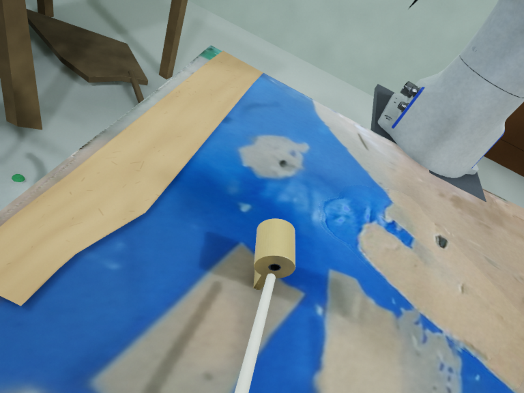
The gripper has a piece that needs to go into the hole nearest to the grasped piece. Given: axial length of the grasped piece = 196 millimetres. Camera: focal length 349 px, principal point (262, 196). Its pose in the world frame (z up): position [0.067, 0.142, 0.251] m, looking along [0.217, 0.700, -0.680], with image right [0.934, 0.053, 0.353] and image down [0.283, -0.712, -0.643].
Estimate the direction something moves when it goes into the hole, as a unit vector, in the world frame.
[0.00, 1.00, 0.00]
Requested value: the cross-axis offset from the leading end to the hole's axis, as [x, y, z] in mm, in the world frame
[1.9, 0.0, 0.8]
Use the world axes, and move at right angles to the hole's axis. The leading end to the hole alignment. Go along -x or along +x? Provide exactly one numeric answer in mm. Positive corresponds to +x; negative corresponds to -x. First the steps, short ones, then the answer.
Move right ≈ 2.1 mm, along [0.93, 0.00, 0.36]
Move farther from the camera ≈ -0.1 mm, along [0.36, 0.00, -0.93]
x: 2.1 × 0.93 + -0.1 × 0.36 = 1.9 mm
=> 1.9
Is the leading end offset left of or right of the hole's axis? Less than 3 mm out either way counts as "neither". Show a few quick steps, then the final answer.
Leading end at (271, 275), hole at (274, 267)
Gap along the axis ≈ 7.2 mm
Pushed straight in, it lands at (271, 267)
Its miss has a component of 2.8 px left
Scale that way ≈ 1.32 px/mm
Offset = 2.8 / 1.32 = 2.1 mm
=> neither
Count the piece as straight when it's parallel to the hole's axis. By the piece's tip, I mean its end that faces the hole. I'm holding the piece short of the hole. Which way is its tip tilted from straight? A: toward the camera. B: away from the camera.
B
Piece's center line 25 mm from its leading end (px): (264, 301)
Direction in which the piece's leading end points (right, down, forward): [0.20, -0.52, 0.83]
